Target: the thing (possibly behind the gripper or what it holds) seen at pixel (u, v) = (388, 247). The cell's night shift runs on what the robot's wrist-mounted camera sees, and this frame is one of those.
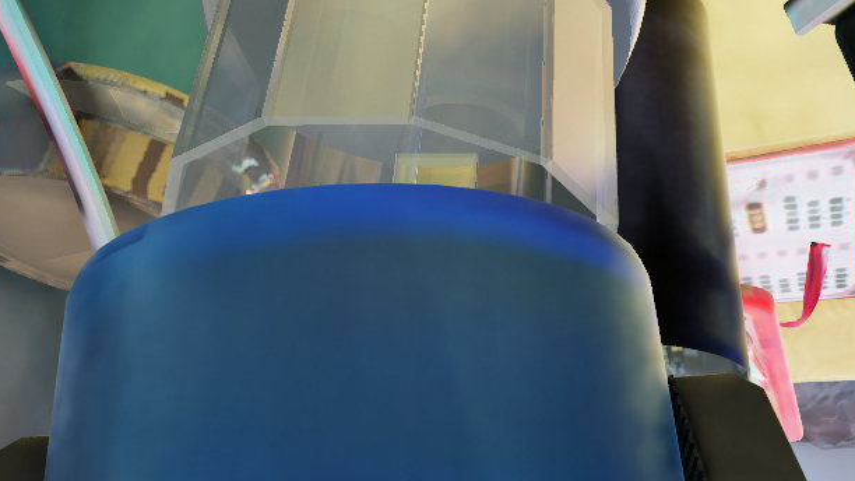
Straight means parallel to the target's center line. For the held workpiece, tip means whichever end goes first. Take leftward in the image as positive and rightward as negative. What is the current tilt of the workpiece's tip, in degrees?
9°
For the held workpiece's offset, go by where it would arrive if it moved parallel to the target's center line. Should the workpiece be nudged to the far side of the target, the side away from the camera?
Yes
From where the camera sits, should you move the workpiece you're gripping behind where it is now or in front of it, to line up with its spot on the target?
Behind
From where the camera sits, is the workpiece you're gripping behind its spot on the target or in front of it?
In front
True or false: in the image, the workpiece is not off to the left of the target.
False
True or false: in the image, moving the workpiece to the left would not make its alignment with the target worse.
False
